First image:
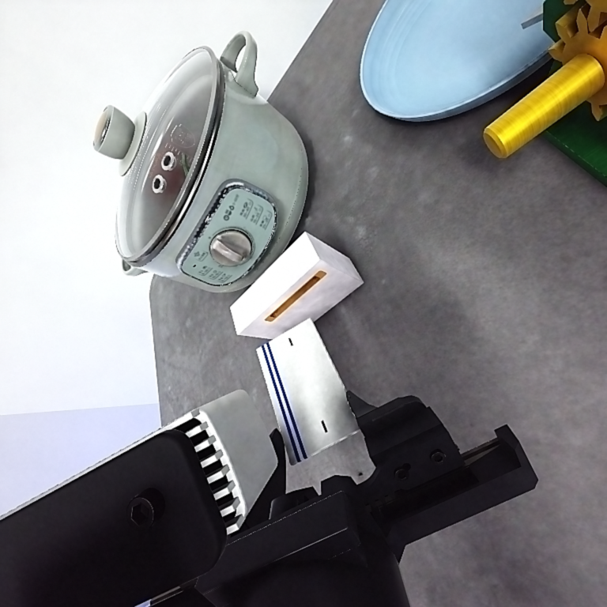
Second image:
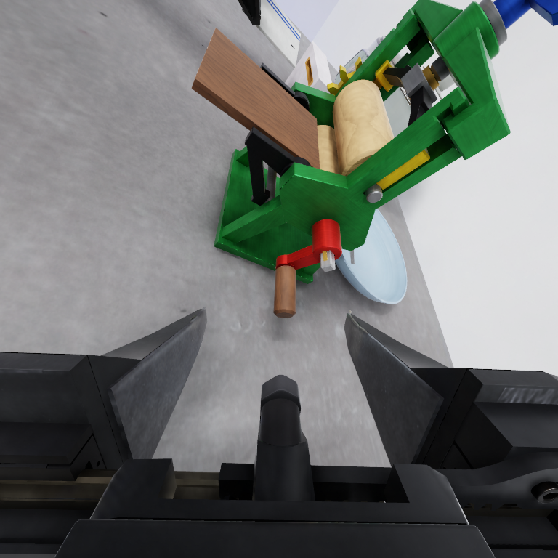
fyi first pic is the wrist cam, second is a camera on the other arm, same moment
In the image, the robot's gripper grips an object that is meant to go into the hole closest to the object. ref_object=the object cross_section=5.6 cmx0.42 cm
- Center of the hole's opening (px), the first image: (293, 298)
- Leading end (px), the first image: (283, 334)
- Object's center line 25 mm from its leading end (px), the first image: (292, 357)
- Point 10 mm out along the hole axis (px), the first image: (297, 307)
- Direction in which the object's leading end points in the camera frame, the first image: [-0.35, -0.72, 0.61]
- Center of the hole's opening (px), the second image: (309, 71)
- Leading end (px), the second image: (297, 51)
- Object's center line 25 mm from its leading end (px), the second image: (286, 37)
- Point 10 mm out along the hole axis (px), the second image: (304, 66)
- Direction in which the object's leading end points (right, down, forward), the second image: [0.73, 0.17, 0.66]
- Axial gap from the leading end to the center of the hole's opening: 22.8 mm
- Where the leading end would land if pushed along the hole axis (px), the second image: (308, 62)
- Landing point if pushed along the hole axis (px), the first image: (275, 313)
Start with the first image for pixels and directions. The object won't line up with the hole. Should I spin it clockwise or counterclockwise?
Spin it 21.5° counterclockwise.
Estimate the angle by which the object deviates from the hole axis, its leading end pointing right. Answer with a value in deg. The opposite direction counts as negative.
-1.4
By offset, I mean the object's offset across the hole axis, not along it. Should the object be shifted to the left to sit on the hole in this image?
No
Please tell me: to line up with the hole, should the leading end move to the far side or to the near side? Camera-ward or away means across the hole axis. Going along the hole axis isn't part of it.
Near side
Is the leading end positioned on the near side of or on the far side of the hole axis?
Far side
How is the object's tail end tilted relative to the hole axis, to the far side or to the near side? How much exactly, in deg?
7.2 degrees to the near side
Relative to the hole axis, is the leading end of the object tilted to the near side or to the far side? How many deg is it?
7.2 degrees to the far side
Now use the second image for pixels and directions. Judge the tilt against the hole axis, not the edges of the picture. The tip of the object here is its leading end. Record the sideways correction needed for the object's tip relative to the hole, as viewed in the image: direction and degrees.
Right, 3.5°
